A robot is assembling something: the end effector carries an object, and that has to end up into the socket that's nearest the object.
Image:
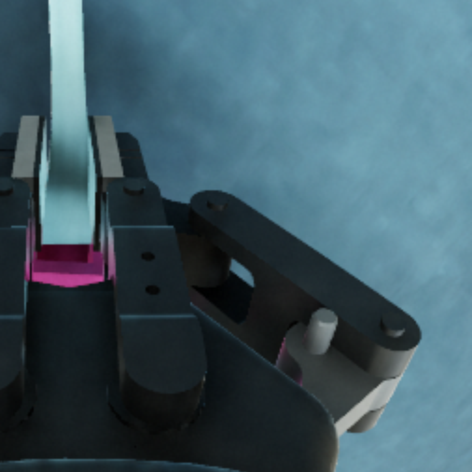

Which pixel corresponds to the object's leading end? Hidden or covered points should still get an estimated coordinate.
(63, 229)

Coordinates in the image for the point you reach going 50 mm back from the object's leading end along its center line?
(60, 68)

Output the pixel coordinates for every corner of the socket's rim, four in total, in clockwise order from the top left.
(37, 228), (90, 231), (93, 262), (34, 259)

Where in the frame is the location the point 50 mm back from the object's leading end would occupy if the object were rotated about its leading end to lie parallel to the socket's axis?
(74, 69)

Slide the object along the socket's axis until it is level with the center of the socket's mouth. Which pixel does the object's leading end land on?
(62, 241)

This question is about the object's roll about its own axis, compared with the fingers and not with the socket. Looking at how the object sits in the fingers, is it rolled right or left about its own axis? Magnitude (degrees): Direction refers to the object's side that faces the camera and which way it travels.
0°

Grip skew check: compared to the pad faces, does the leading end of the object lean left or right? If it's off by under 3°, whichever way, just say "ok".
ok

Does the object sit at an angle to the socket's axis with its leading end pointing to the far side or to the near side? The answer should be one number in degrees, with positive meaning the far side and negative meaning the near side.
-1

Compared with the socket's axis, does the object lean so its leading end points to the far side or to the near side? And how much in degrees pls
Near side, 1°

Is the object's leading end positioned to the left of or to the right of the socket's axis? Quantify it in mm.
Left, 0.4 mm

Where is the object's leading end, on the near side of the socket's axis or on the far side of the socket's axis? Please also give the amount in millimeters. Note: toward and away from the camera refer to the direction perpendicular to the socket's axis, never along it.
Far side, 2.0 mm

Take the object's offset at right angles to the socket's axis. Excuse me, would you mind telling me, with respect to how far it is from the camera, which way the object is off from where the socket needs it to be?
Too far from the camera

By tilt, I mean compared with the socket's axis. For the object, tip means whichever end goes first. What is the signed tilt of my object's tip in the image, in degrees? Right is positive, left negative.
5°
